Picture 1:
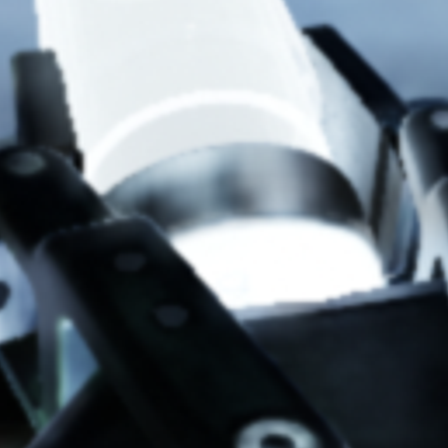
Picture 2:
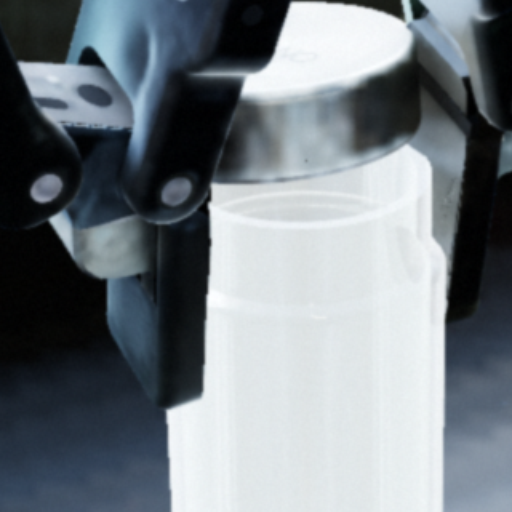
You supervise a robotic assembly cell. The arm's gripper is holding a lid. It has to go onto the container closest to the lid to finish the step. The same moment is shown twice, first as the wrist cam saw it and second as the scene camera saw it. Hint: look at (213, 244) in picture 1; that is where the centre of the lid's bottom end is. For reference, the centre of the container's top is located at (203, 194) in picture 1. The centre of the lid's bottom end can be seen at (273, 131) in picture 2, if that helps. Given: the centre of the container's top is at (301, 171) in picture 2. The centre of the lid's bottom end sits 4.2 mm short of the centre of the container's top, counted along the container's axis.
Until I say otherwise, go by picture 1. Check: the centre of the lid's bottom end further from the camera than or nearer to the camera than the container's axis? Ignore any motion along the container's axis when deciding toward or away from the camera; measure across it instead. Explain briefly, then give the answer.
Picture 1: leading end at (213, 244), container at (203, 194)
Picture 2: leading end at (273, 131), container at (301, 171)
Let g be the gap along the axis, d the offset away from picture 1's camera, and s the offset to the right in picture 1
s ≈ -0.1 mm
In picture 1 it looks 7.5 mm out along the axis: 0.71 g + 0.7 d = 7.5
In picture 2 it looks -4.1 mm across the axis (right is positive): -0.65 d - 0.76 s = -4.1
Solving: g = 4.2 mm, d = 6.4 mm
Final answer: further
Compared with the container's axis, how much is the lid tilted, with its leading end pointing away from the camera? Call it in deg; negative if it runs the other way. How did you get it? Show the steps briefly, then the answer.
Leading end at (213, 244)
10 mm back along its center line: (226, 300)
If it were straight, that would be at (225, 296)
The difference has a component of 4.7 px further from the camera
At about 4.45 px/mm, that's 4.7 / 4.45 = 1.1 mm
Its back end leans asin(1.1 / 10) = 6° that way, so its leading end points nearer to the camera
Final answer: -6
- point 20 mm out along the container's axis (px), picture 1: (226, 299)
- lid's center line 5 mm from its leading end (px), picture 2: (270, 99)
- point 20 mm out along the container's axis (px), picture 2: (301, 44)
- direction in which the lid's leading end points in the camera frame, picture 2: [0.06, 0.92, 0.40]
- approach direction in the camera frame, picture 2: [-0.01, 0.89, 0.46]
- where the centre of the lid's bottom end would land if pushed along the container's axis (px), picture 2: (274, 157)
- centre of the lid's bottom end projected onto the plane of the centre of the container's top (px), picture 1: (208, 224)
